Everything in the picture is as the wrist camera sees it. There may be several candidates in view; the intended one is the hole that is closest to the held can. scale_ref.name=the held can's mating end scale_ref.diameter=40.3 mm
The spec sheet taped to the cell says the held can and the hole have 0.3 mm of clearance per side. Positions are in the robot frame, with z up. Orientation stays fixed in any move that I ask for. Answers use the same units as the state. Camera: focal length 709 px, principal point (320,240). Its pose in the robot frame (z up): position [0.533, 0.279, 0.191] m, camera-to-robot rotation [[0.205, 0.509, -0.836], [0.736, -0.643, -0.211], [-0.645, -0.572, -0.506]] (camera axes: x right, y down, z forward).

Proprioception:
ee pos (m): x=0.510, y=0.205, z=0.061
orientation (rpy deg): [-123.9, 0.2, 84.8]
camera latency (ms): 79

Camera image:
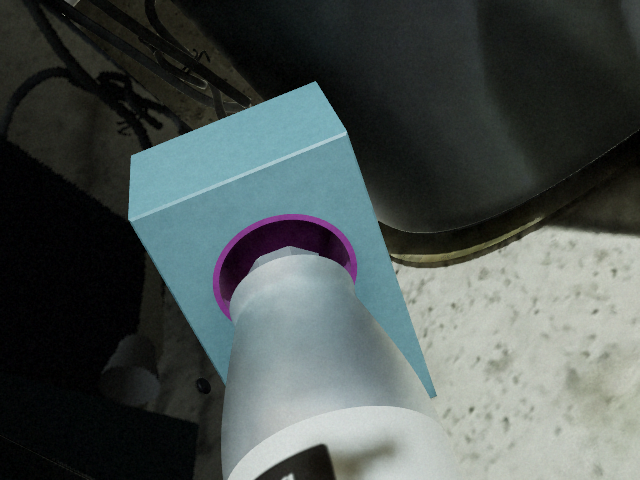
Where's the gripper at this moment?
x=0.510, y=0.205, z=0.061

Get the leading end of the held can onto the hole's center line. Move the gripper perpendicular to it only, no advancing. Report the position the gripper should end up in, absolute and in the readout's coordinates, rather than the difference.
x=0.510, y=0.203, z=0.057
